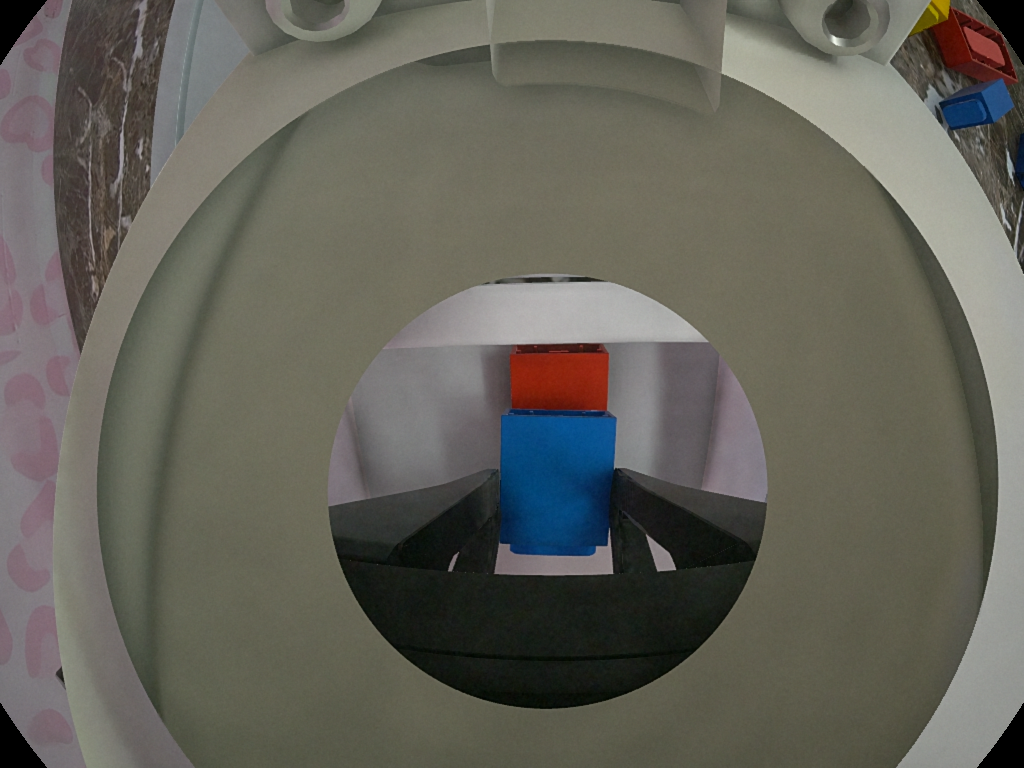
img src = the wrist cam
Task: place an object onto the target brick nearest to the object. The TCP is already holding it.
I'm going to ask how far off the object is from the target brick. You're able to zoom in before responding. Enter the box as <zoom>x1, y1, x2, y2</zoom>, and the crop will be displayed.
<zoom>390, 280, 690, 580</zoom>
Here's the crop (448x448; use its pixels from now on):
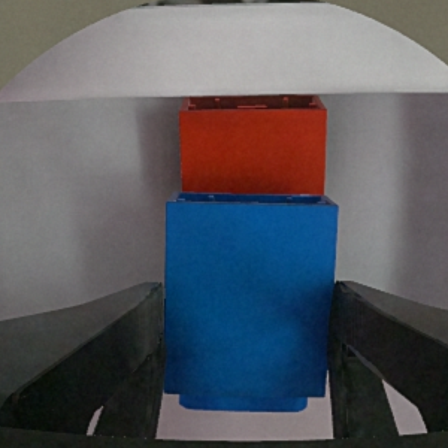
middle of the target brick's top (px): (253, 195)
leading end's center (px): (247, 283)
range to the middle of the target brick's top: 13.8 cm
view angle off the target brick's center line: 21 deg
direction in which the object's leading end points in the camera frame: [0.08, -0.05, 1.00]
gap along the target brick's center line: 13.0 mm
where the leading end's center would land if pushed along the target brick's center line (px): (246, 256)

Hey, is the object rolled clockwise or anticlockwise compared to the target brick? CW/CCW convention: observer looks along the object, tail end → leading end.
clockwise

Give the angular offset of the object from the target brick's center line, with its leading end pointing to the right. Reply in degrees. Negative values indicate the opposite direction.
-1

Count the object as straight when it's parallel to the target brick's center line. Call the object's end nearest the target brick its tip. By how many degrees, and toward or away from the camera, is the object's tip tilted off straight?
14 degrees, away from the camera.

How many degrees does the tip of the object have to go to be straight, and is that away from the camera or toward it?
14°, toward the camera

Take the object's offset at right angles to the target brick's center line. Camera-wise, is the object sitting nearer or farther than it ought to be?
farther

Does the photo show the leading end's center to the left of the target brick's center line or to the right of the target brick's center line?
left

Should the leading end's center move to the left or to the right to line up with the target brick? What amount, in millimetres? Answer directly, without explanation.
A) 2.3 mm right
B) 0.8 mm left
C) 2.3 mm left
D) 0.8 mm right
A

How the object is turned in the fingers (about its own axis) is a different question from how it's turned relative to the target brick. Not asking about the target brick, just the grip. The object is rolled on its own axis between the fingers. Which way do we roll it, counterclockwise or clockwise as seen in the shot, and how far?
Counterclockwise, 2°
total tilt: 15 deg
